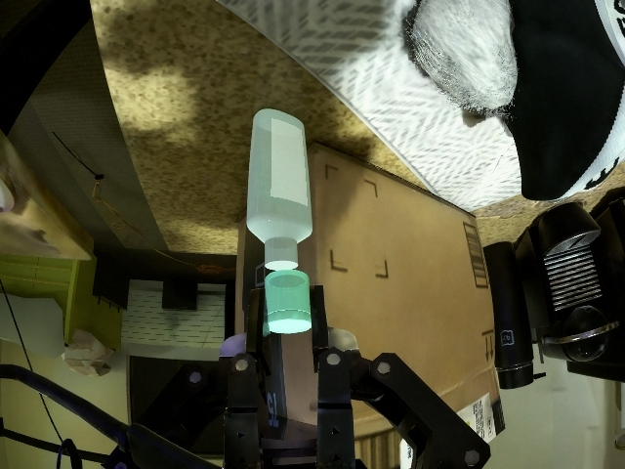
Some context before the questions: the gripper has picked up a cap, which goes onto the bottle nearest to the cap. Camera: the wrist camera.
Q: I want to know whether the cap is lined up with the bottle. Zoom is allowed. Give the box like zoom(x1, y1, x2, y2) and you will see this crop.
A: zoom(230, 230, 350, 350)
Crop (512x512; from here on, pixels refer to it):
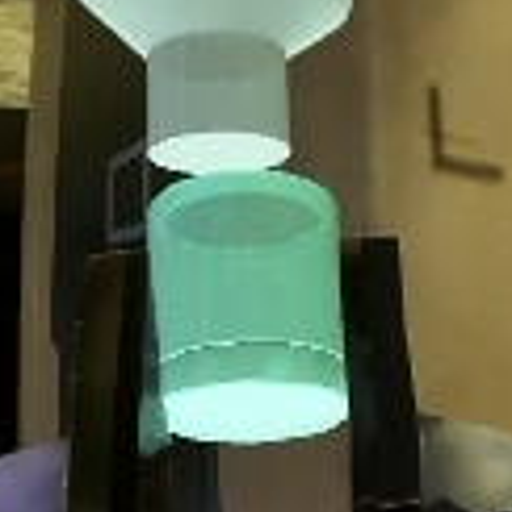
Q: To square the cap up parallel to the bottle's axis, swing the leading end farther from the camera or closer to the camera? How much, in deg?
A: 12° closer
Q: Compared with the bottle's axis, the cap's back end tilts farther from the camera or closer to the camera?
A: closer
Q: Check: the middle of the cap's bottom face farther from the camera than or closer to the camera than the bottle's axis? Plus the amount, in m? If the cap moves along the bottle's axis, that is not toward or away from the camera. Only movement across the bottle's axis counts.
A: 0.0035 m closer
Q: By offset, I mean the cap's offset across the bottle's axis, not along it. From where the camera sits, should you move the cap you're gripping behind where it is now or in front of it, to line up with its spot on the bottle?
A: Behind
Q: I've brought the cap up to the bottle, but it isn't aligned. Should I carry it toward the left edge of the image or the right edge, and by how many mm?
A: The left edge, 2.5 mm
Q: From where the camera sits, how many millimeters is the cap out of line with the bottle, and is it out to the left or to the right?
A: 2.5 mm, to the right
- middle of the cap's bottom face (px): (242, 212)
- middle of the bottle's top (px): (219, 154)
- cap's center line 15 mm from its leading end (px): (247, 328)
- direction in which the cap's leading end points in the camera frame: [-0.08, -0.82, 0.57]
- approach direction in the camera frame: [-0.06, -0.92, 0.39]
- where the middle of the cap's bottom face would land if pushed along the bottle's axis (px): (240, 145)
